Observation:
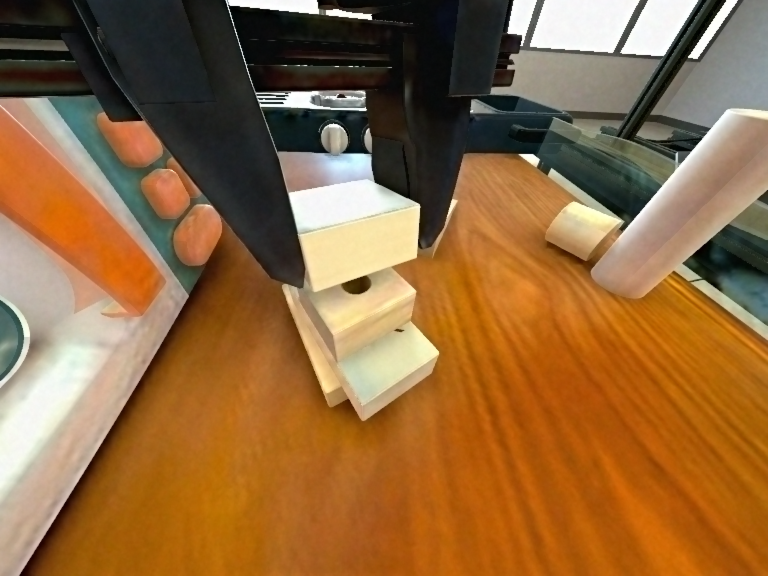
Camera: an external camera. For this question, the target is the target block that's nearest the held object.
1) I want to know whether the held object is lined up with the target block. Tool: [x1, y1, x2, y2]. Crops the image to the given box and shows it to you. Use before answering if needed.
[230, 130, 460, 360]
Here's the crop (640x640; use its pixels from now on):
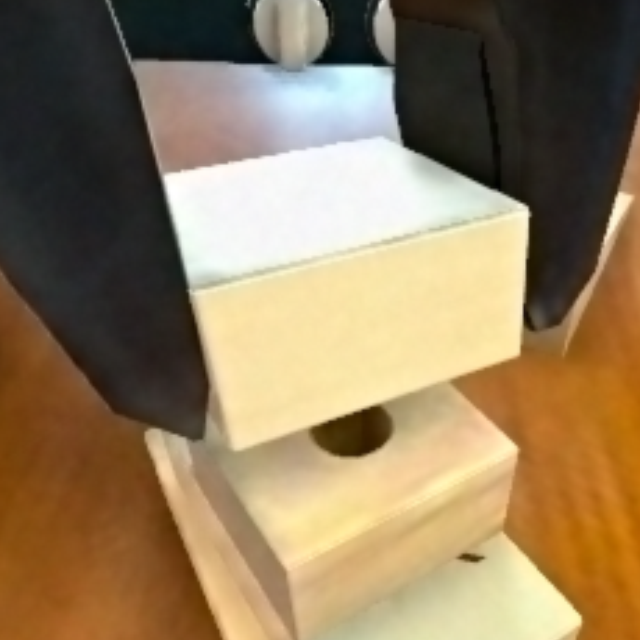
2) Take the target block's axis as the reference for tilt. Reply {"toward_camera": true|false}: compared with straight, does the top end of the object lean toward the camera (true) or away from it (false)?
{"toward_camera": false}
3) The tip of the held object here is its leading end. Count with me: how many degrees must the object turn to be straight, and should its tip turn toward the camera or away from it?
8.0 degrees, away from the camera.
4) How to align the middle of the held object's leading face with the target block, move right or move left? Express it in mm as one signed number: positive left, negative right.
-1.3
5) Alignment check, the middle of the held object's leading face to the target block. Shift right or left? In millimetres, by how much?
1.3 mm right
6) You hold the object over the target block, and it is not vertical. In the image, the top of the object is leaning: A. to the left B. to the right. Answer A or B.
A
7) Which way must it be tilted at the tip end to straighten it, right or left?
left
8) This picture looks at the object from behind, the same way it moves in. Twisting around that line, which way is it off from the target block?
Clockwise.
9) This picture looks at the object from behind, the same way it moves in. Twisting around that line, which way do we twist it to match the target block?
Counterclockwise.
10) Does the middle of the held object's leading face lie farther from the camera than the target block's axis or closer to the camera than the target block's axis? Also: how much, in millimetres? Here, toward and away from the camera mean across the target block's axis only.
2.4 mm farther
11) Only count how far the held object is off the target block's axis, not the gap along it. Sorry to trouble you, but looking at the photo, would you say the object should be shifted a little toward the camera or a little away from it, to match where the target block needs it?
toward
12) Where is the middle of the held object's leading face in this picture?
(328, 336)
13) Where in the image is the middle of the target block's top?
(344, 424)
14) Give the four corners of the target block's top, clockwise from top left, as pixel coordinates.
(172, 400), (386, 321), (523, 448), (284, 571)
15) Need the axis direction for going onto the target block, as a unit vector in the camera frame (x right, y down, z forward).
[-0.05, 0.70, 0.71]
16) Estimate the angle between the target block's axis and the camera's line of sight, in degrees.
46.0
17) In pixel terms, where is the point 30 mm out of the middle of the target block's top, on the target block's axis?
(332, 176)
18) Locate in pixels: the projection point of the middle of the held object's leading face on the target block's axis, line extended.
(341, 350)
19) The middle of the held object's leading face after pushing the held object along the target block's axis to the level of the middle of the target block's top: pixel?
(333, 410)
